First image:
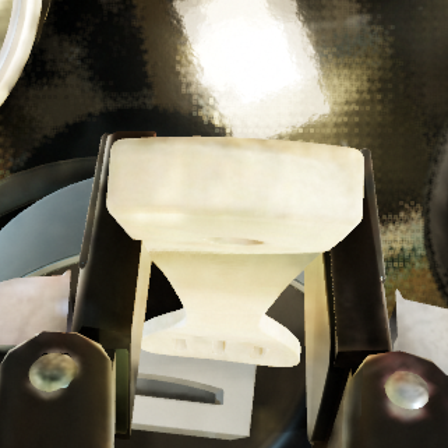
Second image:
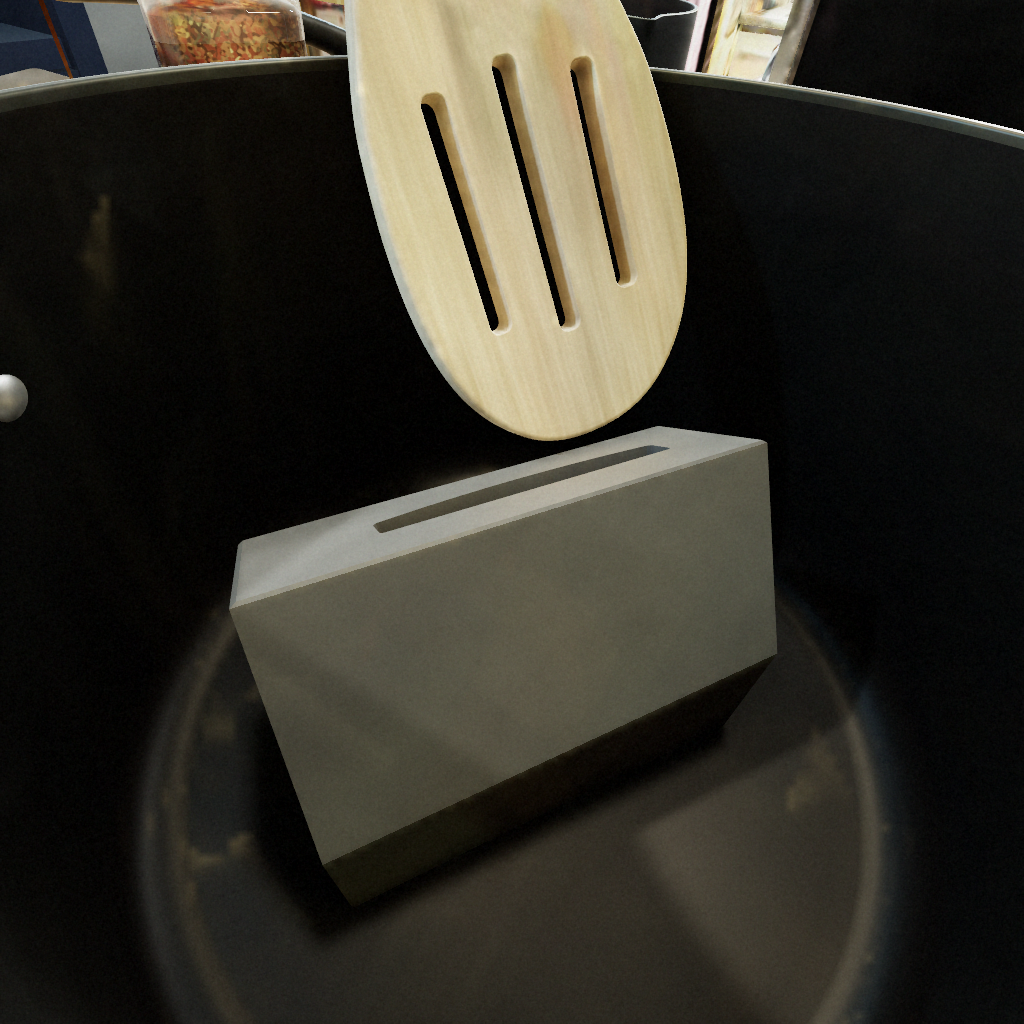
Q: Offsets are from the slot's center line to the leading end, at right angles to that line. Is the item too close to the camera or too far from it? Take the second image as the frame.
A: Too far
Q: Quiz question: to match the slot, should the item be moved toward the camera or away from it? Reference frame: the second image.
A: Toward it
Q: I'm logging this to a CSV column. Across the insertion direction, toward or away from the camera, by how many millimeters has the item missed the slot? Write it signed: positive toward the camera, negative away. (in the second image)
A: -23.5
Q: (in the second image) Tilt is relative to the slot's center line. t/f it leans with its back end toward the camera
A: true
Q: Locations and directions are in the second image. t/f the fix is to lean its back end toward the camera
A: false
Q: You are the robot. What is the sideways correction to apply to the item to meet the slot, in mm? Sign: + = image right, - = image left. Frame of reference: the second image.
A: -13.4 mm
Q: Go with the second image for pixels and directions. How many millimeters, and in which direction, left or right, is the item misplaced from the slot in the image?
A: 13.4 mm, right
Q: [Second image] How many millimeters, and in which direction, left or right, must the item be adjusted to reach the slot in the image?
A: 13.4 mm, left
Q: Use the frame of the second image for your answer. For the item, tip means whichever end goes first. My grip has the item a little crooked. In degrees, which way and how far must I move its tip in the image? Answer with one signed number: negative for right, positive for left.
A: 5.8°
